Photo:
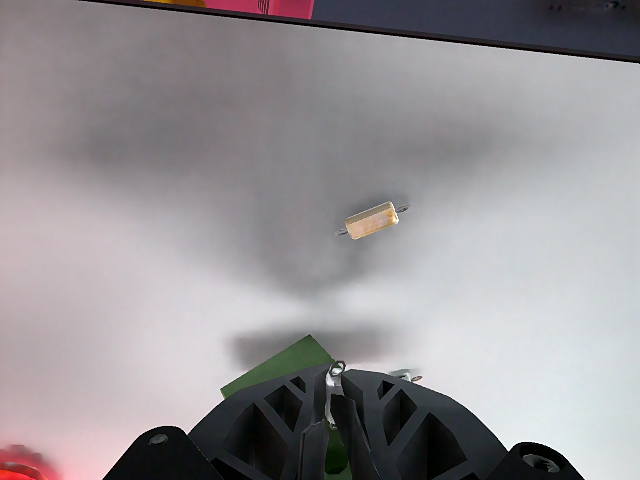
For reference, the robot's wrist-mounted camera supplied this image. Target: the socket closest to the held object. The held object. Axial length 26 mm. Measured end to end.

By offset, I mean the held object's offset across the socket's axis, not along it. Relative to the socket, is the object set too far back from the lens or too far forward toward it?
Too far back from the lens, 7 mm.

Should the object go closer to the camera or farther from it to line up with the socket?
Closer

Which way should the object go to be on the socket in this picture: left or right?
left

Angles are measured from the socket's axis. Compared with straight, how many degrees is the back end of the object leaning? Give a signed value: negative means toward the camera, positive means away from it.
+11°

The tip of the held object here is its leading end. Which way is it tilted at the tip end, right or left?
left

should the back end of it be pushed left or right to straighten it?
left

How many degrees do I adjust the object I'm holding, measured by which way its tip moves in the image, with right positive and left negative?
8°
